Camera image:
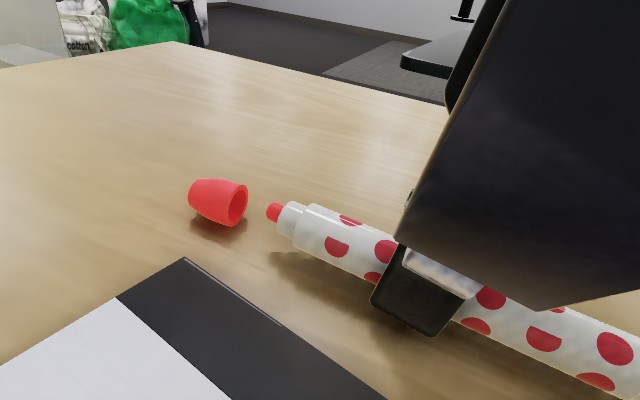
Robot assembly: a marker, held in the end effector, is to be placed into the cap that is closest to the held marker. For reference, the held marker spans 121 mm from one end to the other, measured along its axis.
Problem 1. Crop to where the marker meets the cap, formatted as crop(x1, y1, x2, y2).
crop(190, 90, 430, 330)
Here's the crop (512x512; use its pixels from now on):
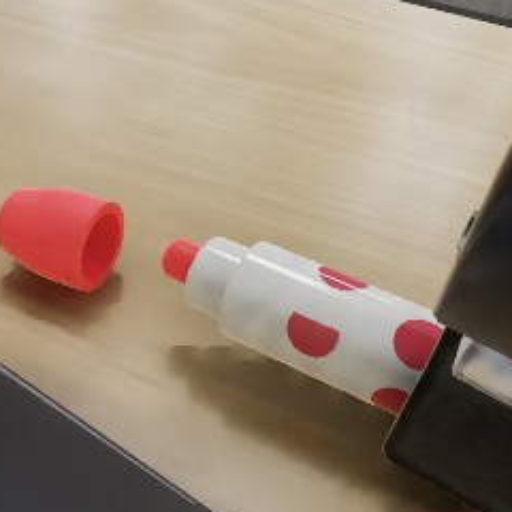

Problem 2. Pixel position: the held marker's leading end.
(168, 254)

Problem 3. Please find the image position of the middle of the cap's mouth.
(101, 247)

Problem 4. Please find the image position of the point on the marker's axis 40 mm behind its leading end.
(383, 348)

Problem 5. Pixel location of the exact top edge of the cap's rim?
(112, 212)

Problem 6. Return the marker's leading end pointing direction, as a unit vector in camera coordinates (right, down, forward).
[-0.88, -0.36, 0.31]

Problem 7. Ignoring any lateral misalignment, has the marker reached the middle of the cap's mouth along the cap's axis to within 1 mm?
No

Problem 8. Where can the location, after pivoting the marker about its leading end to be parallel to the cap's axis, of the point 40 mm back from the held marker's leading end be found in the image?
(393, 326)

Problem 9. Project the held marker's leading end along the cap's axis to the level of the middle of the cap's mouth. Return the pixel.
(88, 229)

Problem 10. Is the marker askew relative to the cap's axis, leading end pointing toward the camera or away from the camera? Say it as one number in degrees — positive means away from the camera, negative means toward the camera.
+5

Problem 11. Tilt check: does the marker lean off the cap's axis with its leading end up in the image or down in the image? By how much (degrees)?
Up, 6 degrees

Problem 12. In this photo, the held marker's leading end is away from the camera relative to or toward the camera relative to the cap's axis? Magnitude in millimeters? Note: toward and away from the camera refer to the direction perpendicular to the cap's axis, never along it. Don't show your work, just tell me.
Toward, 7.0 mm

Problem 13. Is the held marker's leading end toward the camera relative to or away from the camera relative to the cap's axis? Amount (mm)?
Toward, 7.0 mm
